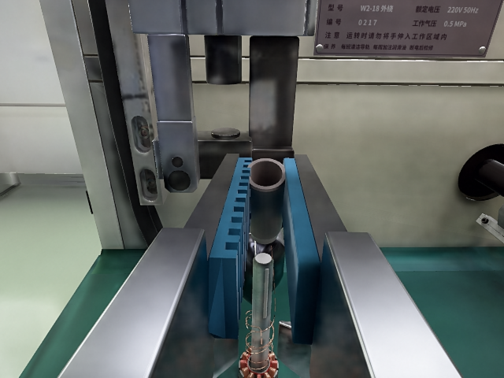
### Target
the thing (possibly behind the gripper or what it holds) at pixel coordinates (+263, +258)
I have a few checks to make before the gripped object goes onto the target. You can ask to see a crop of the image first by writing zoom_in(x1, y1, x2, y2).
zoom_in(180, 150, 340, 310)
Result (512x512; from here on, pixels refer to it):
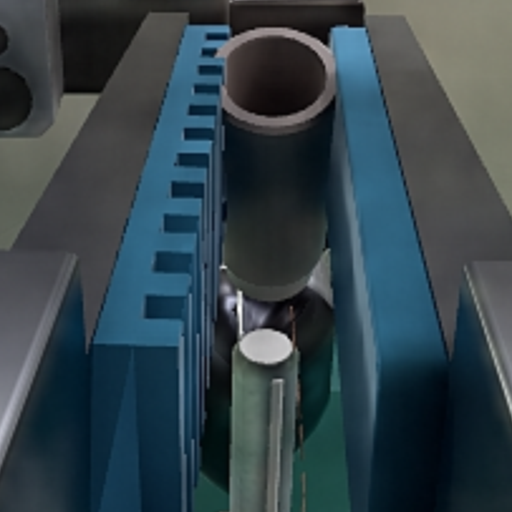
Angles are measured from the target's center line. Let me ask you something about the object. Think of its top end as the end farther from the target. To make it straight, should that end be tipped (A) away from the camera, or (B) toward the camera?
A
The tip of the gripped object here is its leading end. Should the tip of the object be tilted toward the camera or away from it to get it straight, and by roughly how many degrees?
Toward the camera, 27°
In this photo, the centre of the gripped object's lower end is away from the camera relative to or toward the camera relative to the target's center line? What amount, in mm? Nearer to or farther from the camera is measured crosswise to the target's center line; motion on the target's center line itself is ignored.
toward, 1.8 mm
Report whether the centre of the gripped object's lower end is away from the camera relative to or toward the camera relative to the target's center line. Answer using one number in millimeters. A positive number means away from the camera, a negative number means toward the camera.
-1.8
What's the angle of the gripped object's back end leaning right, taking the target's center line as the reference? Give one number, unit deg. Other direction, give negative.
0
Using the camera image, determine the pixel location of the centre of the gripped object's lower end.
(269, 261)
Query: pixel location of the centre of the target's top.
(266, 345)
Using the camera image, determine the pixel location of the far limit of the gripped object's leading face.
(270, 222)
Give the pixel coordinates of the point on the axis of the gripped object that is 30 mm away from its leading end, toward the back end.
(273, 79)
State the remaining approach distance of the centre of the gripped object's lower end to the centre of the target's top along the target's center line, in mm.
12.5 mm
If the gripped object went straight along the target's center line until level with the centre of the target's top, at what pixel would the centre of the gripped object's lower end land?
(265, 356)
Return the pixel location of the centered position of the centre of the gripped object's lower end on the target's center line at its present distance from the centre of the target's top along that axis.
(269, 251)
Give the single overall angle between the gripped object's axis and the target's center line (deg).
27°
